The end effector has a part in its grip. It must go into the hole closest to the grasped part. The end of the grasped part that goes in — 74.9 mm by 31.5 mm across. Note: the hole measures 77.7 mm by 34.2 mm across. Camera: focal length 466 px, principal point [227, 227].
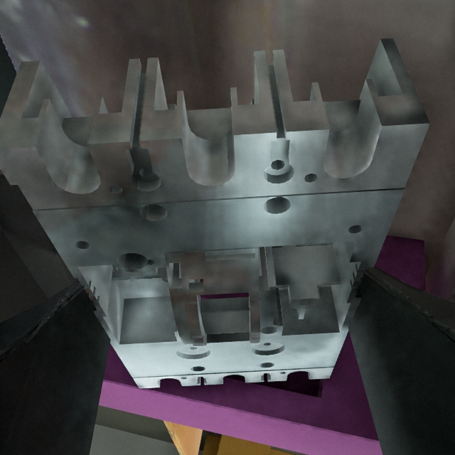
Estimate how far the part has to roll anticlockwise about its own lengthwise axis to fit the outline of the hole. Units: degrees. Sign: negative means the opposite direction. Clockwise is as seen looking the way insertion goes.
-16
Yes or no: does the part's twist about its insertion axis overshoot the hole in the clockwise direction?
No
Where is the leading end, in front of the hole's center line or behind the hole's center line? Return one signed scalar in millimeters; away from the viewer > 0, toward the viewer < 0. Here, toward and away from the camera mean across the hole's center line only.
-5
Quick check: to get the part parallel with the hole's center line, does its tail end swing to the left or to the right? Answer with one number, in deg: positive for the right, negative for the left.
0
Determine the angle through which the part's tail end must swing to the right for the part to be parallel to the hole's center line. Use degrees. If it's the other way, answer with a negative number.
0
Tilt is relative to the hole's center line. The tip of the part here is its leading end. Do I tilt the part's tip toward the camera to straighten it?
Yes.
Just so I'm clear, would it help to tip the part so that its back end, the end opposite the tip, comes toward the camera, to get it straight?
No
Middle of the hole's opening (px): [233, 338]
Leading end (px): [232, 345]
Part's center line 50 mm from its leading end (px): [226, 287]
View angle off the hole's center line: 26 degrees
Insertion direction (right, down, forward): [0.06, 0.64, 0.77]
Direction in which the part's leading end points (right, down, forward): [0.05, 0.59, 0.81]
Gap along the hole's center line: 3 mm
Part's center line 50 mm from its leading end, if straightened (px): [224, 279]
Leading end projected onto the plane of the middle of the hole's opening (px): [232, 348]
